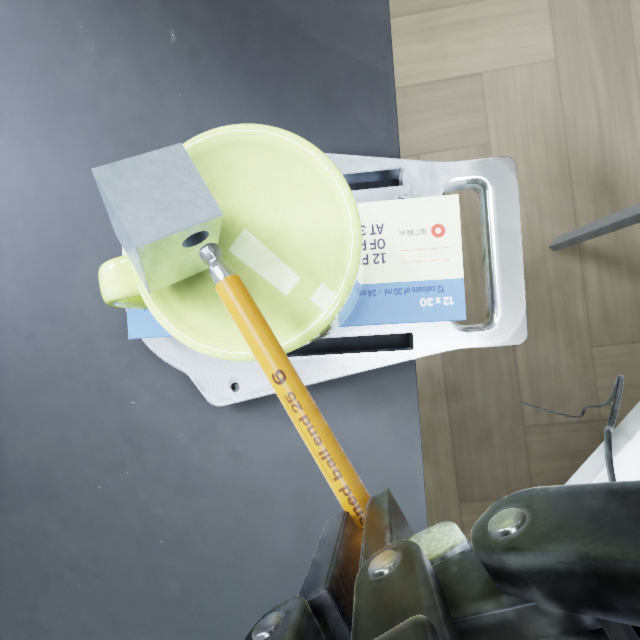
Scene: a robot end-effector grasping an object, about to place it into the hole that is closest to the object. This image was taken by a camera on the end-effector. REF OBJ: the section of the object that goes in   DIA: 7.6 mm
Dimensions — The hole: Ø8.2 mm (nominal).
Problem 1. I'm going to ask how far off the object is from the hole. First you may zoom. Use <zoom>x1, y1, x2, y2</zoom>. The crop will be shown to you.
<zoom>140, 180, 290, 330</zoom>
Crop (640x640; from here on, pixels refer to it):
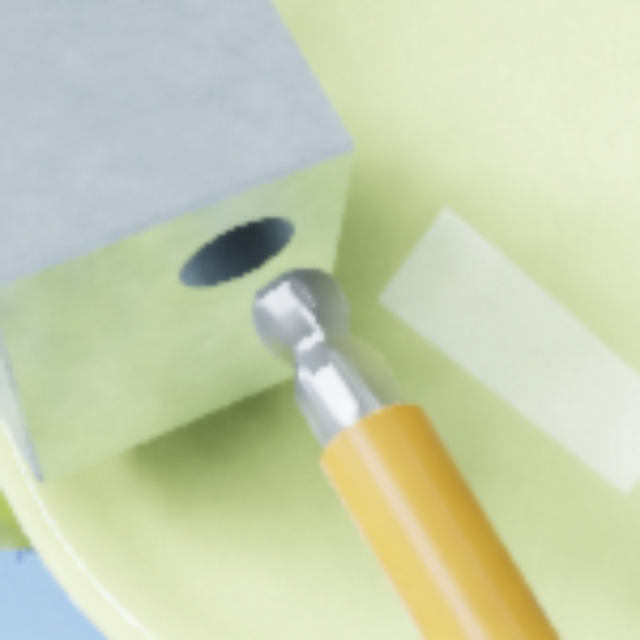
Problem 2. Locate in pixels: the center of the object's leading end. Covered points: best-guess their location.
(285,287)
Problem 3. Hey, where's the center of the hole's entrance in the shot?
(237,253)
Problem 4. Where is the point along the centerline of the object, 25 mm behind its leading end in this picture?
(472,607)
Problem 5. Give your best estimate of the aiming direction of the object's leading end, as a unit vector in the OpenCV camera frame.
[-0.52, -0.85, 0.13]
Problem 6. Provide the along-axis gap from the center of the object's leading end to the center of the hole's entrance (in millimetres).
3 mm
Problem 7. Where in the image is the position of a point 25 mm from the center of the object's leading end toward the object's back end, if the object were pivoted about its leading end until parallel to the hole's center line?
(474,612)
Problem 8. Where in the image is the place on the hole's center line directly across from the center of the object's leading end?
(263,297)
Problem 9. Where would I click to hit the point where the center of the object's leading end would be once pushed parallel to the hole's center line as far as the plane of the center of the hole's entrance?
(259,243)
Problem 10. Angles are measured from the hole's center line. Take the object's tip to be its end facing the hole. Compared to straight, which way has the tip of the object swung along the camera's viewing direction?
Away from the camera
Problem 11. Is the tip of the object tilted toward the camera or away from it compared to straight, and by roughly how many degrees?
Away from the camera, 4.7°
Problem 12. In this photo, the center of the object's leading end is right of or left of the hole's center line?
right
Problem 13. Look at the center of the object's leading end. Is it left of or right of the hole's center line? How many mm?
right, 2 mm
